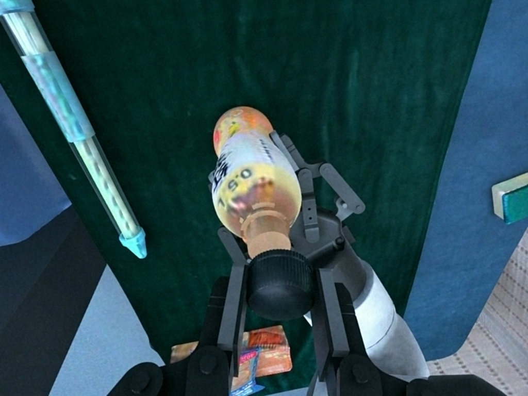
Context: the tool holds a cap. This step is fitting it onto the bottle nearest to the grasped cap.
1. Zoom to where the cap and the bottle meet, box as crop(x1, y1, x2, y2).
crop(190, 140, 360, 310)
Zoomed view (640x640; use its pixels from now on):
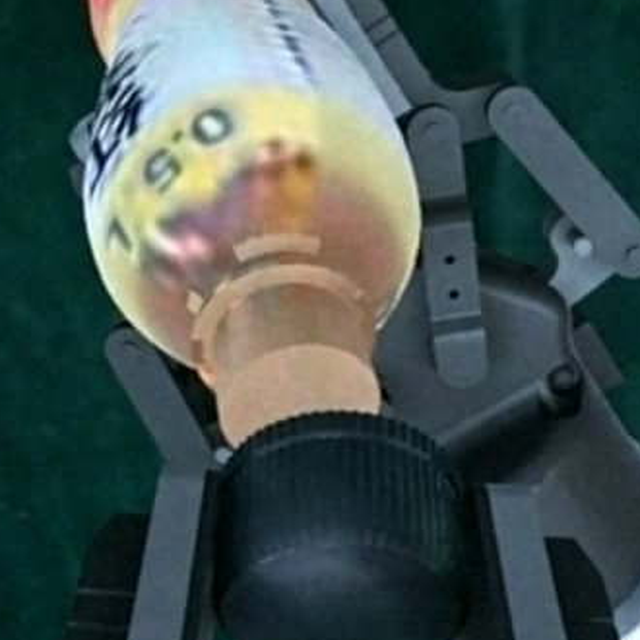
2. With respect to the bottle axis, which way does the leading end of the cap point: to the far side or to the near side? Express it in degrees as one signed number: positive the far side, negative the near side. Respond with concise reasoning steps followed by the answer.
If it were straight, the cap would be seen about 49° from end-on
It's seen about 51° from end-on
Its back end leans 51 - 49 = 2° to the far side, so its leading end points to the near side
=> -2
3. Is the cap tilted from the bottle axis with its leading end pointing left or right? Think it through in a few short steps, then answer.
Leading end at [339, 493]
10 mm back along its center line: [339, 562]
If it were straight, that would be at [355, 558]
The difference has a component of 16.4 px left
At about 8.62 px/mm, that's 16.4 / 8.62 = 1.9 mm
Its back end leans asin(1.9 / 10) = 11° that way, so its leading end points right
=> Right
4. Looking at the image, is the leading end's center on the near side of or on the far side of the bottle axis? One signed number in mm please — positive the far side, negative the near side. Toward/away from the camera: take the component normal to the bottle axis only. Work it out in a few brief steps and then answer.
Leading end at [339, 493], bottle at [300, 408]
Gap along the axis ≈ 27.6 mm
Pushed straight on, it lands at [303, 349]
Its miss has a component of 56.8 px to the near side
Scale that way ≈ 5.03 px/mm
Offset = 56.8 / 5.03 = 11.3 mm
=> -11.3
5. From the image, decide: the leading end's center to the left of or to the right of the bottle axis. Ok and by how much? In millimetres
2.4 mm right
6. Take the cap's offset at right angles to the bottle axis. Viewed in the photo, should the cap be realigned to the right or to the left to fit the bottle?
Left
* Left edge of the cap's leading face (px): [221, 503]
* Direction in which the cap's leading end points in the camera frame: [0.04, -0.60, 0.80]
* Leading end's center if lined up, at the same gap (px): [334, 555]
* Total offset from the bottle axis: 11.6 mm
